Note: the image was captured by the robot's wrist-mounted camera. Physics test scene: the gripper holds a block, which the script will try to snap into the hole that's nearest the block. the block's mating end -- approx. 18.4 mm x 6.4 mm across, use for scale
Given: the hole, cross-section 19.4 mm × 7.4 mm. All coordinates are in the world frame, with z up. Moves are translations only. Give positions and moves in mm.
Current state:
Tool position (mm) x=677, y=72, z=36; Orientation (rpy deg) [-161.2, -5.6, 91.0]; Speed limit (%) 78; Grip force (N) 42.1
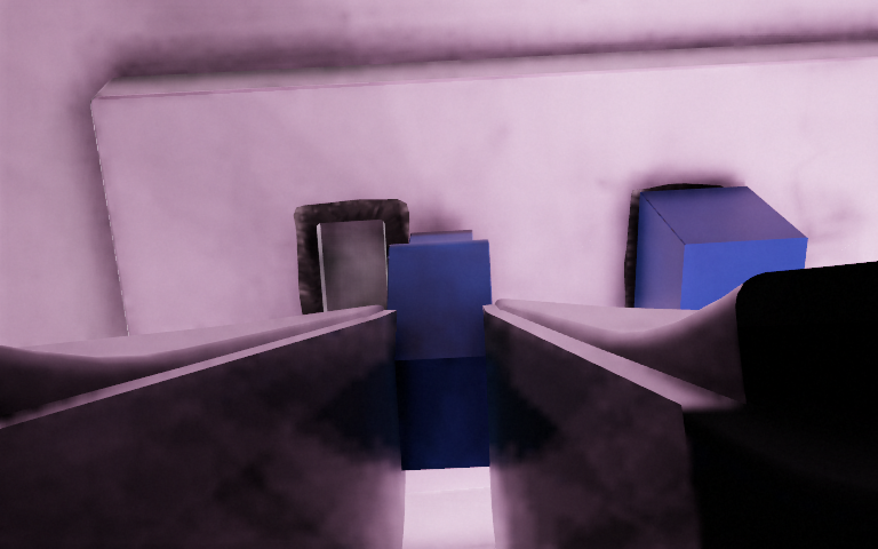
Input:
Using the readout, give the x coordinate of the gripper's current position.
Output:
677
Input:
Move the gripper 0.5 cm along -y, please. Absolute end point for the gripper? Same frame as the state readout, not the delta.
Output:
x=677, y=67, z=36
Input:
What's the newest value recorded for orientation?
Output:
[-161.2, -5.6, 91.0]
